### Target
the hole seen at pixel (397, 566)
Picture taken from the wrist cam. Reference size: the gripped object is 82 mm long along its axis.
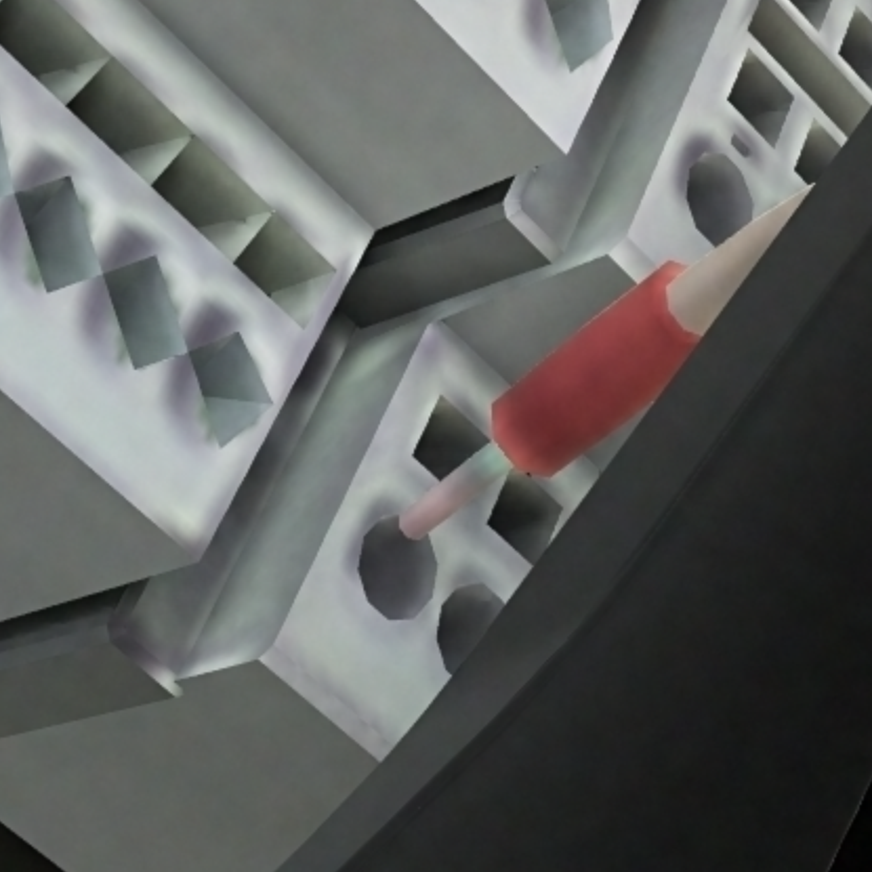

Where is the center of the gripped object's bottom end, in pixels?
(410, 525)

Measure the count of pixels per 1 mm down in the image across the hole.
23.8

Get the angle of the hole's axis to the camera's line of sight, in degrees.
42°

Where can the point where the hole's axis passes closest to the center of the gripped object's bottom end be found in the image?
(557, 521)

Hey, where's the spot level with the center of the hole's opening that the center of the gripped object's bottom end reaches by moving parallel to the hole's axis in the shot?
(249, 572)

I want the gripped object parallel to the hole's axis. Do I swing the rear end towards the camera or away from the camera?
away

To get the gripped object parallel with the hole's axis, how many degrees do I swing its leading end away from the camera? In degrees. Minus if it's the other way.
-3

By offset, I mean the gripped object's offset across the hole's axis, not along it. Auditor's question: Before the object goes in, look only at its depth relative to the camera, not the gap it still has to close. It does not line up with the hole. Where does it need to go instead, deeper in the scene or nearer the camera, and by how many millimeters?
Deeper in the scene, 8 mm

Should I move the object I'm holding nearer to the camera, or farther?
I should move it farther.

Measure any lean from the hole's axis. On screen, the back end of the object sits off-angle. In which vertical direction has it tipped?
Up

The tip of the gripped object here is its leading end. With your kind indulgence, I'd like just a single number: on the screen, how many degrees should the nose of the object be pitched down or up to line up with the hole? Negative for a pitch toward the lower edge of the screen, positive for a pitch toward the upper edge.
+14°
